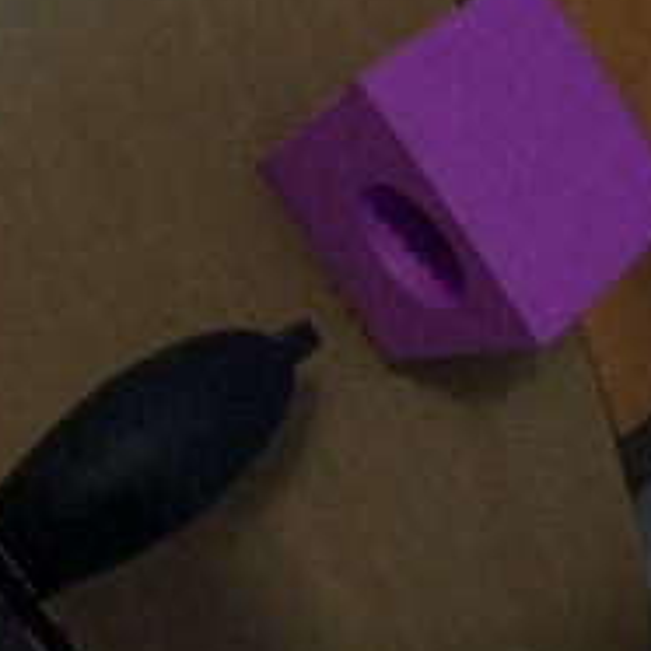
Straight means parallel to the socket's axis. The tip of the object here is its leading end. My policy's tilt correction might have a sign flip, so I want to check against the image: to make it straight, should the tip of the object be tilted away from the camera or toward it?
The tip should be tilted toward the camera.
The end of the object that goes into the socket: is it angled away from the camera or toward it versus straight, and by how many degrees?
Away from the camera, 3°
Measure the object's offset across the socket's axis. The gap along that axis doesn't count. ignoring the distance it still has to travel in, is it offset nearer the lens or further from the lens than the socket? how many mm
nearer the lens, 4.4 mm
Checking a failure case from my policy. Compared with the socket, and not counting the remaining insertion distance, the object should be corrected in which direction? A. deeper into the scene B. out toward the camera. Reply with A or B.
A
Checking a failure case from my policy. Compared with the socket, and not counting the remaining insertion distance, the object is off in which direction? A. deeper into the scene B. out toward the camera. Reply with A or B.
B
